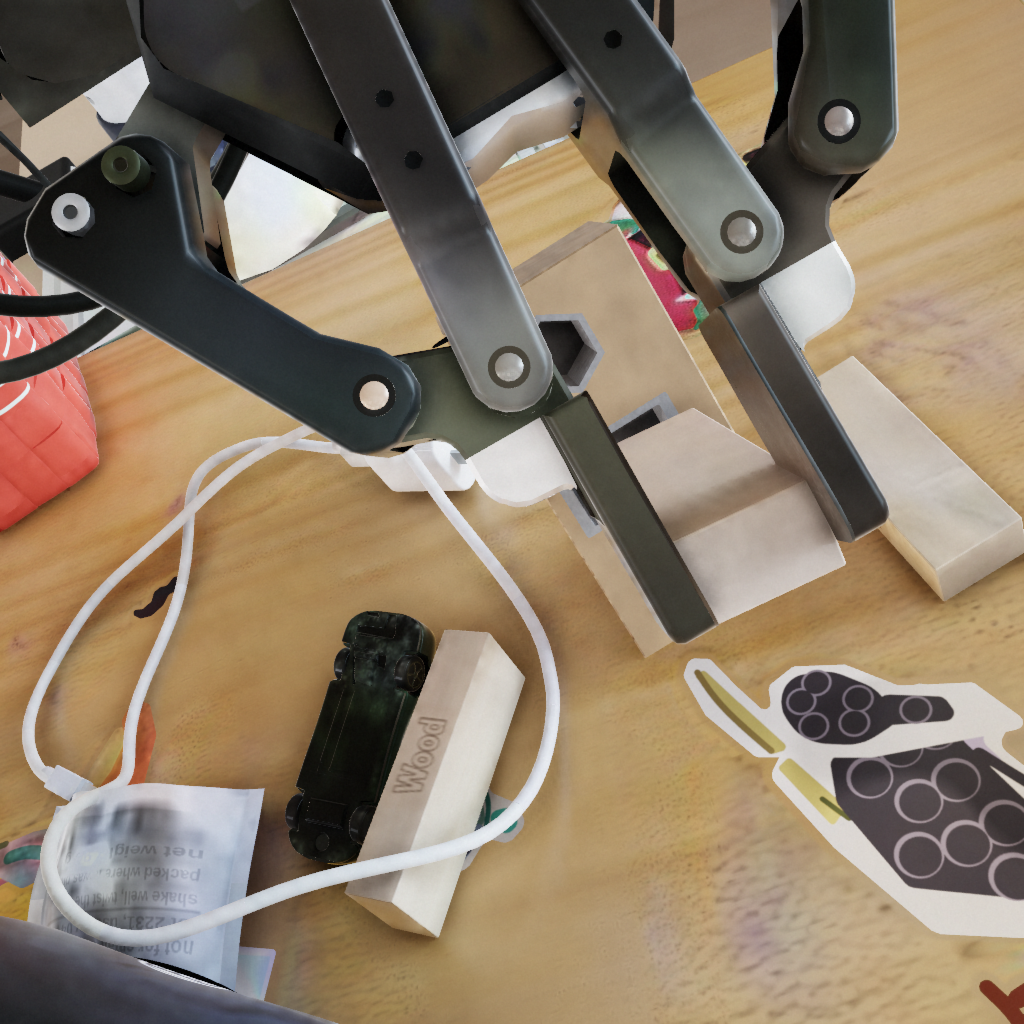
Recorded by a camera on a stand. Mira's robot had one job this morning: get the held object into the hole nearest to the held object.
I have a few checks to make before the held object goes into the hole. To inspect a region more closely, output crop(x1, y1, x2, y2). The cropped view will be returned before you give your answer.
crop(560, 360, 860, 660)
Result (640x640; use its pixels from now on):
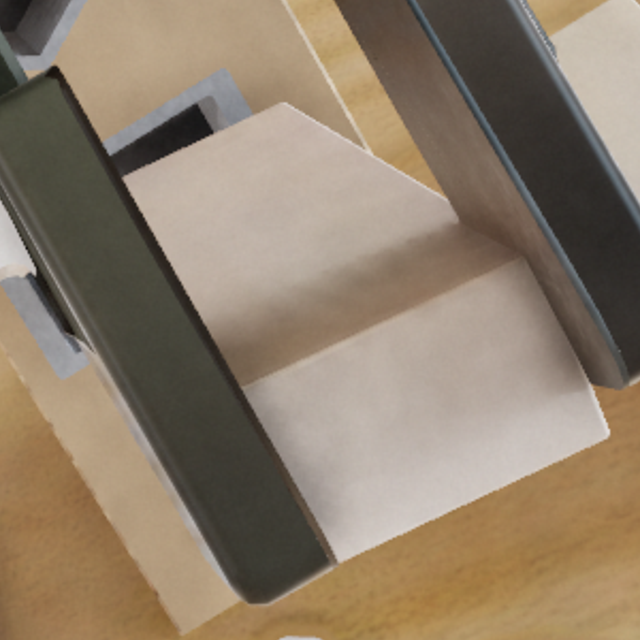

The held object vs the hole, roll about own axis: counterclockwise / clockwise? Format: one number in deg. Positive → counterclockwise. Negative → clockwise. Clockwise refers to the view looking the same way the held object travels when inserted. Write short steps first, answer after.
Across its leading end, its midline runs from [86, 274] to [313, 168]
Matched to the hole, that would run from [92, 287] to [307, 155]
So it's rolled about 7° clockwise
=> -7

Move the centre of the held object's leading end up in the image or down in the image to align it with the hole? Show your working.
Leading end at [199, 221], hole at [142, 225]
Gap along the axis ≈ 14.7 mm
Pushed straight in, it lands at [168, 190]
Its miss has a component of 34.2 px up in the image
Scale that way ≈ 9.59 px/mm
Offset = 34.2 / 9.59 = 3.6 mm
=> Down

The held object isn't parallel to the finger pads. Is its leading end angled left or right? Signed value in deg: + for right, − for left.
0

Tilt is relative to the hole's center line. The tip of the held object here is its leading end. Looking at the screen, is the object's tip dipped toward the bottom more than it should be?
Yes

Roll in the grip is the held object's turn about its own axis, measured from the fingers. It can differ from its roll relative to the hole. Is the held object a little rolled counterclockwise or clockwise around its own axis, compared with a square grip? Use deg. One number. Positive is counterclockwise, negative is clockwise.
-5
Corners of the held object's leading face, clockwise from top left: [55, 207], [284, 99], [342, 235], [116, 341]
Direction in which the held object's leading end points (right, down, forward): [-0.08, -0.22, 0.97]
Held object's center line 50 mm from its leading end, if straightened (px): [337, 356]
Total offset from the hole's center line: 4.5 mm
